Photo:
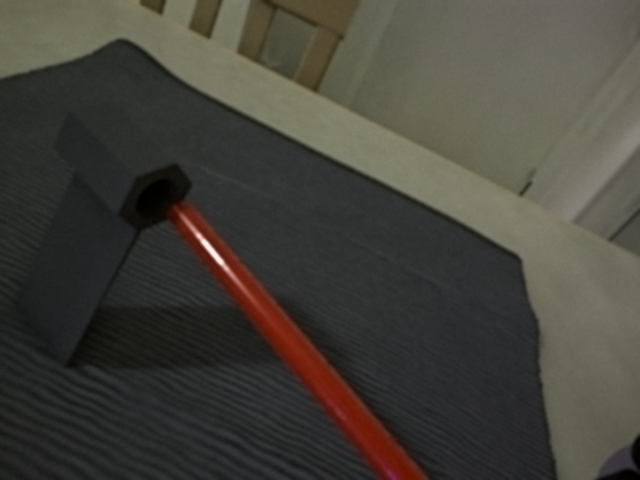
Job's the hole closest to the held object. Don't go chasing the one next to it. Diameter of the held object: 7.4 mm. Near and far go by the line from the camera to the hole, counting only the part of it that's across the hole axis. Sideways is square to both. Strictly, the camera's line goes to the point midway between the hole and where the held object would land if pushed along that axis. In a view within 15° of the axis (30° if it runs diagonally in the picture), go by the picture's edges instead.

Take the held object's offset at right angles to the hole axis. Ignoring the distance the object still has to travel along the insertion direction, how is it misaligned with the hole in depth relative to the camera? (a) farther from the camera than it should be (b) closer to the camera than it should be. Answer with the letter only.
a
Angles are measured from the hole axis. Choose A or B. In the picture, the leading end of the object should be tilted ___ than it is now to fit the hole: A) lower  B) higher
A
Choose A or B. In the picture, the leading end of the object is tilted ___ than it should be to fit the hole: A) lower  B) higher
B
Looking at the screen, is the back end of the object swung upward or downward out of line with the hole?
downward
